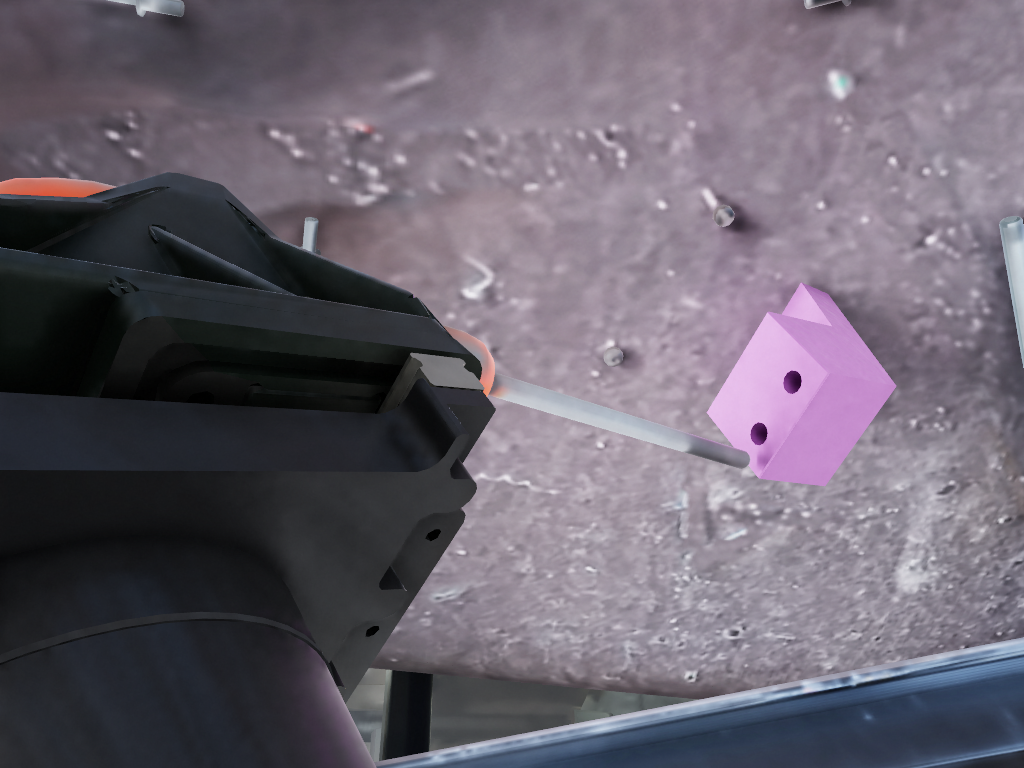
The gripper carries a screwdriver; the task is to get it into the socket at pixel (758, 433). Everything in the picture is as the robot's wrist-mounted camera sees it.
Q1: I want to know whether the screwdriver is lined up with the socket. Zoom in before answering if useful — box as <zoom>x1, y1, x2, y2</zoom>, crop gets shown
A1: <zoom>620, 360, 780, 520</zoom>
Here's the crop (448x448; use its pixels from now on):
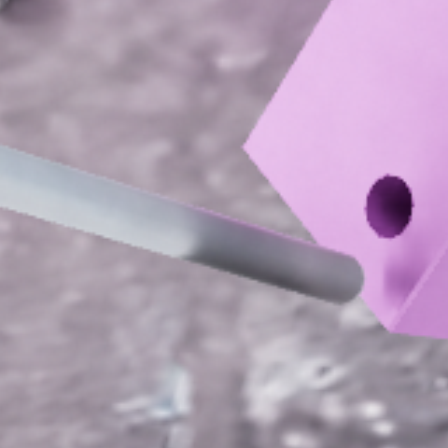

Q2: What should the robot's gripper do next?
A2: Tilt the screwdriver's rear end 8° down in the image, pivoting on its leading end. Move the screwdriver 8.2 mm up in the image and 1.8 mm away from the camera. Then guide it straight in.
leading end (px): (352, 282)
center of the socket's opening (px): (388, 206)
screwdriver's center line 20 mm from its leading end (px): (205, 236)
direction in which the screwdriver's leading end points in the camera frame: [0.83, 0.26, 0.48]
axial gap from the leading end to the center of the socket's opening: 5.3 mm
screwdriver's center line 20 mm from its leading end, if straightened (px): (199, 263)
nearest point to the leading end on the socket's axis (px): (350, 201)
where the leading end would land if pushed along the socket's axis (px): (391, 287)
